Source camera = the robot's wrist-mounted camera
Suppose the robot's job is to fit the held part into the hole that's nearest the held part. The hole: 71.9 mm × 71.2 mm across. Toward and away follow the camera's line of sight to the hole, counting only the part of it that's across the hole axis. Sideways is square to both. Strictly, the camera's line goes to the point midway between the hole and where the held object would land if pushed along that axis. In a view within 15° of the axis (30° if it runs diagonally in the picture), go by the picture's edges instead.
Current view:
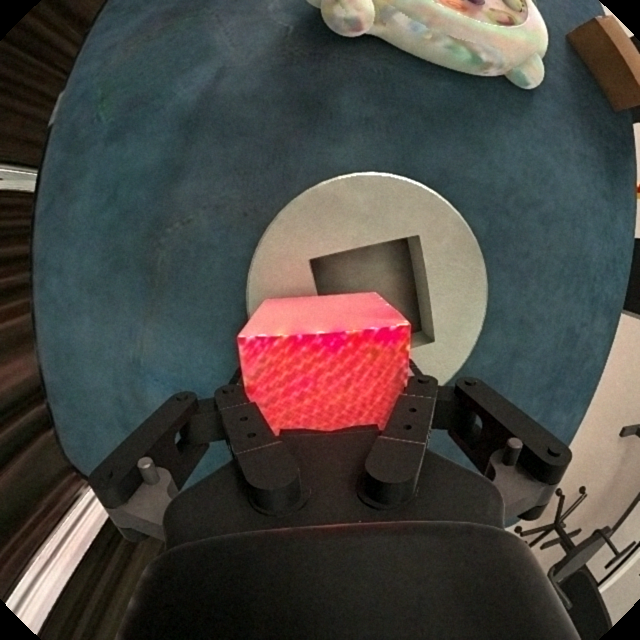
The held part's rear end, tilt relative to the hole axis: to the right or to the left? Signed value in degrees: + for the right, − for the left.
-1
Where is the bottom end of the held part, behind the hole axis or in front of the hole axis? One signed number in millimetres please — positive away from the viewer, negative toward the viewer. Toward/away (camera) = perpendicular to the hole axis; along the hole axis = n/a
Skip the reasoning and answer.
14.2
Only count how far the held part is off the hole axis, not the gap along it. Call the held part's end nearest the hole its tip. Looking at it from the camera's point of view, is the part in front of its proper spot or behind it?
behind
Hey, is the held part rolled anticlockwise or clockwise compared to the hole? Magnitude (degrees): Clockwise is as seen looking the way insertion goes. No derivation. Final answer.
10° clockwise
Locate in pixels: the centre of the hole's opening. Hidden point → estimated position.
(376, 303)
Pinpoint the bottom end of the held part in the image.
(323, 349)
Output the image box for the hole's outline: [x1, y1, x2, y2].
[306, 234, 436, 368]
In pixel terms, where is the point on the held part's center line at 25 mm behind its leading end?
(324, 365)
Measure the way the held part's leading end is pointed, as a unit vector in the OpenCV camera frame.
[-0.01, -0.26, 0.97]
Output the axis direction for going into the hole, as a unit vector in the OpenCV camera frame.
[-0.01, -0.25, 0.97]
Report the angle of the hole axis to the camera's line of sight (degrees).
16
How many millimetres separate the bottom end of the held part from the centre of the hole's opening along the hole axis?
1.1 mm
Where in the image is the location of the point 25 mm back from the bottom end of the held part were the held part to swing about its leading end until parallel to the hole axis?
(324, 364)
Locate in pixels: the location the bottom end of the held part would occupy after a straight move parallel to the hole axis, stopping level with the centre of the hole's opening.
(323, 348)
